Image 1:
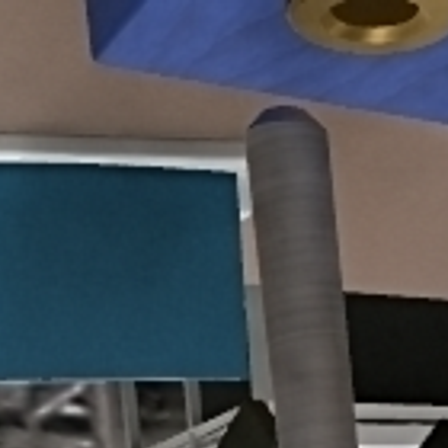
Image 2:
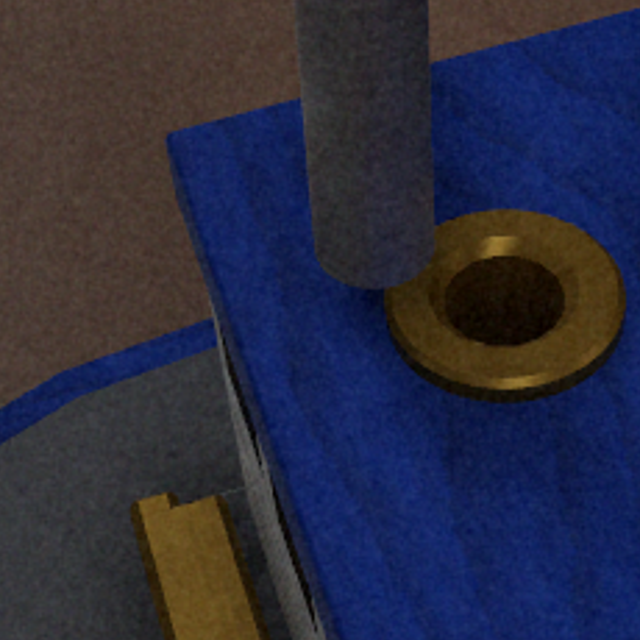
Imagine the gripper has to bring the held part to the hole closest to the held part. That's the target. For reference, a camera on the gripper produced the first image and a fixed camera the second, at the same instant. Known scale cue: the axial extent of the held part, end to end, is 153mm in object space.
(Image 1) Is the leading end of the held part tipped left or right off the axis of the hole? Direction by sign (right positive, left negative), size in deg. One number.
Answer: -1
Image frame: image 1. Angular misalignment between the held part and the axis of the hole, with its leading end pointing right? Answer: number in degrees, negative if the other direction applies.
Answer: -1
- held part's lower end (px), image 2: (375, 262)
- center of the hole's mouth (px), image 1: (375, 20)
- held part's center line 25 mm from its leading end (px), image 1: (312, 390)
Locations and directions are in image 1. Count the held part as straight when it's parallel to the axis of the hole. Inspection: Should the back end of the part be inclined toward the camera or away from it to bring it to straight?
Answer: The back end should be inclined 2° toward the camera.
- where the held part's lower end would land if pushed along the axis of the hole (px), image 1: (275, 10)
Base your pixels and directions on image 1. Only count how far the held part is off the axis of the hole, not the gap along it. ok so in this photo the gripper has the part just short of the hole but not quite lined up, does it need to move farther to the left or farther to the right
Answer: farther to the right
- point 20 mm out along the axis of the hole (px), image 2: (492, 80)
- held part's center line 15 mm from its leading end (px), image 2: (366, 96)
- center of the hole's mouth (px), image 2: (503, 290)
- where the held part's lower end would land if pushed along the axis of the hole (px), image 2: (385, 349)
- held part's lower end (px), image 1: (283, 113)
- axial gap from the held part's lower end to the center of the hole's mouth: 8.8 mm
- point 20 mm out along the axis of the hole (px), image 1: (390, 244)
